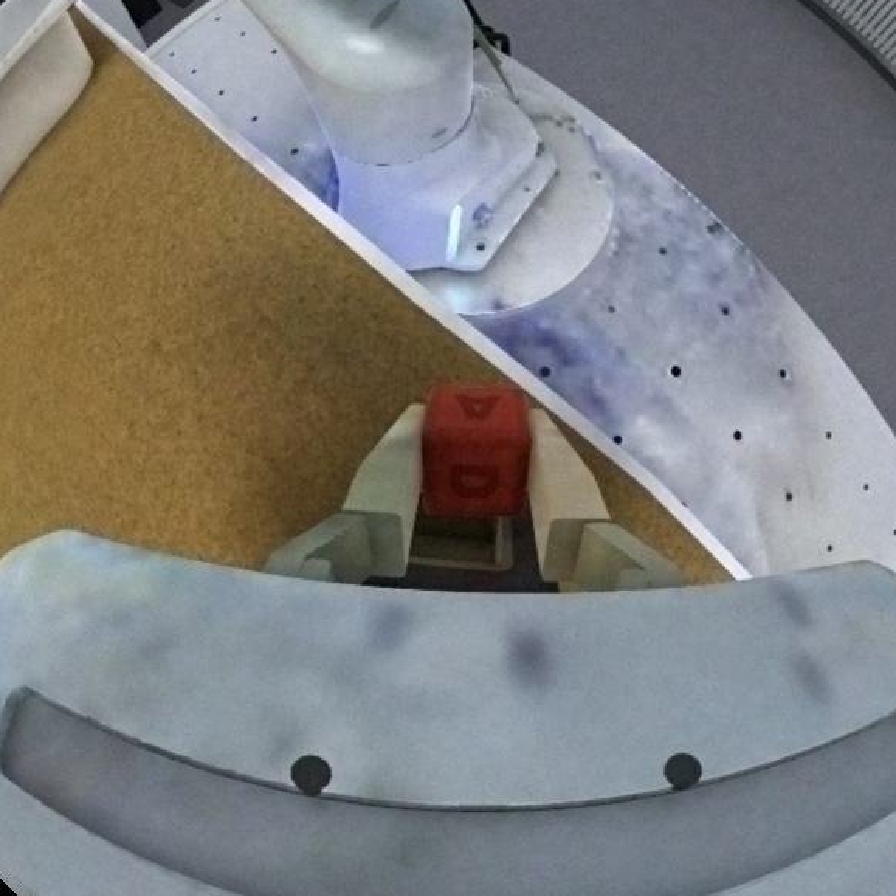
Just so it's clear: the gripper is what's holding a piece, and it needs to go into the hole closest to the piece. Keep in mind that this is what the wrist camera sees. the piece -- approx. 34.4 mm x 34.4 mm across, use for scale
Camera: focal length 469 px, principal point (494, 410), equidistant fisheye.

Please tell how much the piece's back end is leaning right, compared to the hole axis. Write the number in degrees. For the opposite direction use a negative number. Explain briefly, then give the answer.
Leading end at (474, 488)
30 mm back along its center line: (477, 418)
If it were straight, that would be at (481, 412)
The difference has a component of 4.7 px left
At about 2.98 px/mm, that's 4.7 / 2.98 = 1.6 mm
Its back end leans asin(1.6 / 30) = 3° that way, so its leading end points right
=> -3
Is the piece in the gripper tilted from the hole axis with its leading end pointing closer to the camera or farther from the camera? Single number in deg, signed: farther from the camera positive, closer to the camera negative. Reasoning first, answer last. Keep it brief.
If it were straight, the piece would be seen about 60° from end-on
It's seen about 50° from end-on
Its back end leans 60 - 50 = 10° closer to the camera, so its leading end points farther from the camera
=> 10
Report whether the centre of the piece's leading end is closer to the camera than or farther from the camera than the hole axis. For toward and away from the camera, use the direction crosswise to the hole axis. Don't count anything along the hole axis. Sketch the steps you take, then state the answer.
Leading end at (474, 488), hole at (445, 524)
Gap along the axis ≈ 8.8 mm
Pushed straight in, it lands at (472, 508)
Its miss has a component of 18.3 px farther from the camera
Scale that way ≈ 1.52 px/mm
Offset = 18.3 / 1.52 = 12.0 mm
=> farther
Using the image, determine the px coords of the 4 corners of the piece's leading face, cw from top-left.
(433, 460), (516, 463), (521, 520), (425, 517)
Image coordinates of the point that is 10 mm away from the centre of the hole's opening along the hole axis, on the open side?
(447, 500)
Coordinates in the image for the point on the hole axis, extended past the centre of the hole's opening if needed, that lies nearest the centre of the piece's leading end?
(447, 503)
